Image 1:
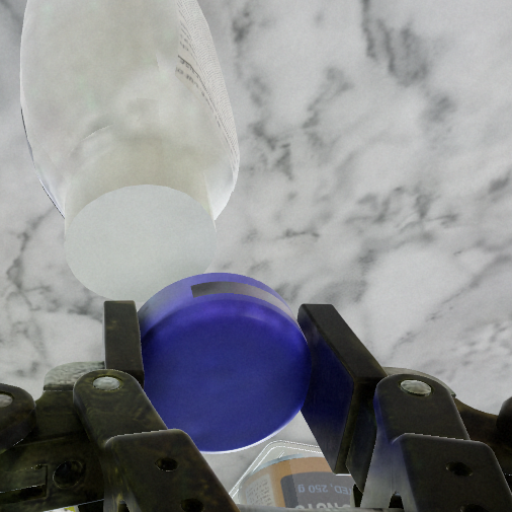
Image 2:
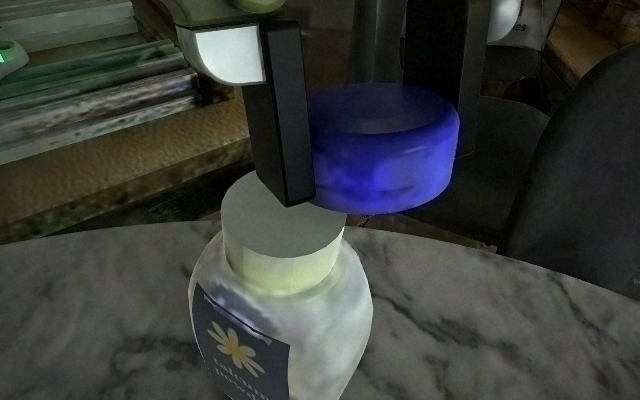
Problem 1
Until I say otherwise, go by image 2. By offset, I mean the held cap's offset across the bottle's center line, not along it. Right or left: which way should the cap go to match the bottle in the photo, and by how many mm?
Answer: Left, 21 mm

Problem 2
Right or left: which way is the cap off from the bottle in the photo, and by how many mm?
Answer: Right, 21 mm

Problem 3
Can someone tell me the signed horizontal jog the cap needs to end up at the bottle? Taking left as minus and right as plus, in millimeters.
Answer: -21 mm

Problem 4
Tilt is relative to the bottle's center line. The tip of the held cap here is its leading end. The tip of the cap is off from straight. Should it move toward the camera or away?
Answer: away

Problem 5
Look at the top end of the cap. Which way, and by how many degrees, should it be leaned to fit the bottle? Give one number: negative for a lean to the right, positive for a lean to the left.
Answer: -10°

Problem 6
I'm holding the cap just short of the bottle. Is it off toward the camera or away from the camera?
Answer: It's off toward the camera.

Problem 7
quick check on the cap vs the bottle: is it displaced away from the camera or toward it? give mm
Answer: toward the camera, 3 mm

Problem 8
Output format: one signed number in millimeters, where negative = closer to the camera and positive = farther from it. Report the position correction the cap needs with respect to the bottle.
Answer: 3
